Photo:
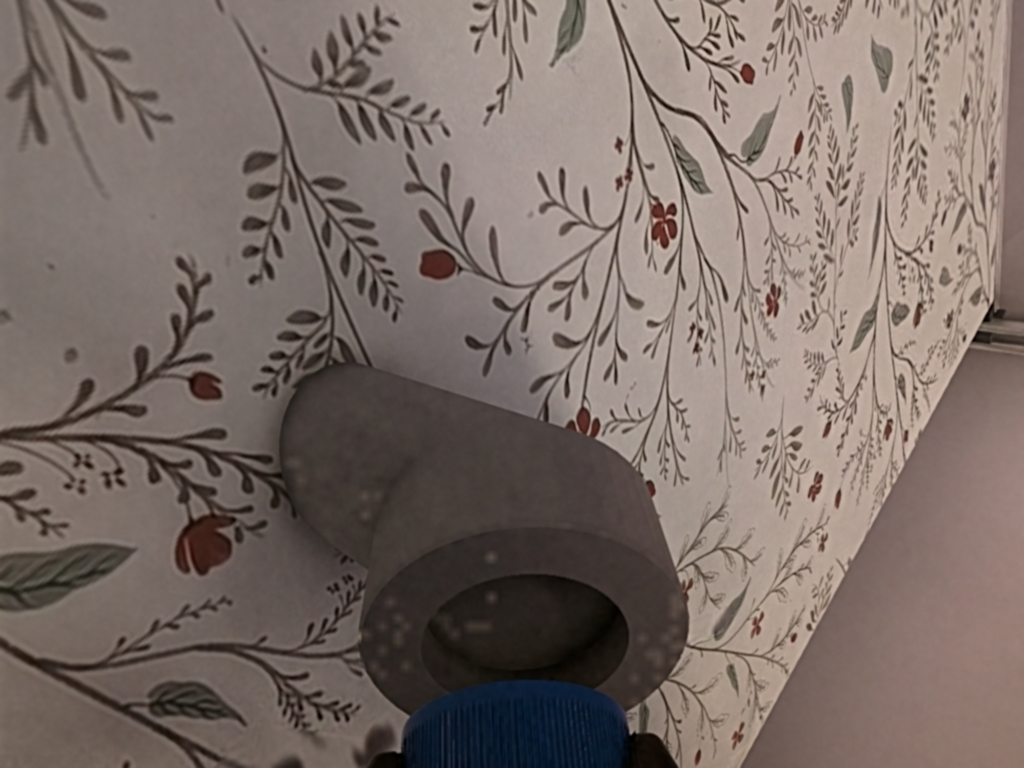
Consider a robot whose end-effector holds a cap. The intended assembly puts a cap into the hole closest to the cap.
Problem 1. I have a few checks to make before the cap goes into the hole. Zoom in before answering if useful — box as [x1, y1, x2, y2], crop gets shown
[290, 378, 680, 768]
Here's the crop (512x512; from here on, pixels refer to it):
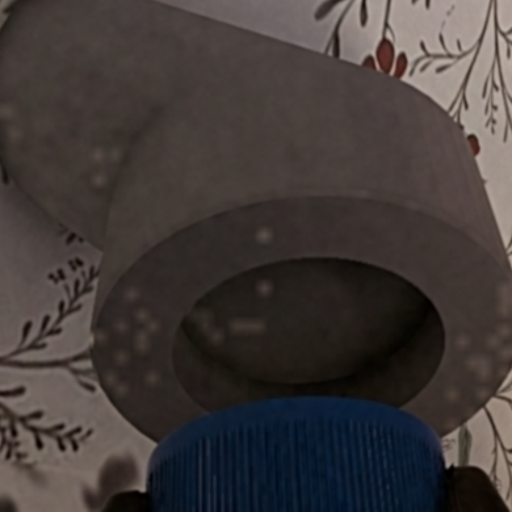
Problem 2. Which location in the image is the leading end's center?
[295, 465]
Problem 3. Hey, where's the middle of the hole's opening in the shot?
[309, 353]
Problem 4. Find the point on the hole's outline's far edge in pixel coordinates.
[314, 435]
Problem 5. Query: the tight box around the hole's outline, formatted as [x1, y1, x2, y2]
[171, 257, 444, 435]
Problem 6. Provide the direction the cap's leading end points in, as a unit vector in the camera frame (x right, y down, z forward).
[-0.06, -0.66, 0.75]
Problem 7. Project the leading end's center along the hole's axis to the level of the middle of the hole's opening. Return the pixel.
[288, 343]
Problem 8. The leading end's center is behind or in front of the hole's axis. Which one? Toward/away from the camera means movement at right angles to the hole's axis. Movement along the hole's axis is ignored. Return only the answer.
in front
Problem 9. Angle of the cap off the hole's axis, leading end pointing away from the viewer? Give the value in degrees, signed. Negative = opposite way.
-10
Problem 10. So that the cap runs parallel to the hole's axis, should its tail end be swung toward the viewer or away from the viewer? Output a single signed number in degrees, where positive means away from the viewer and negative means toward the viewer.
-10
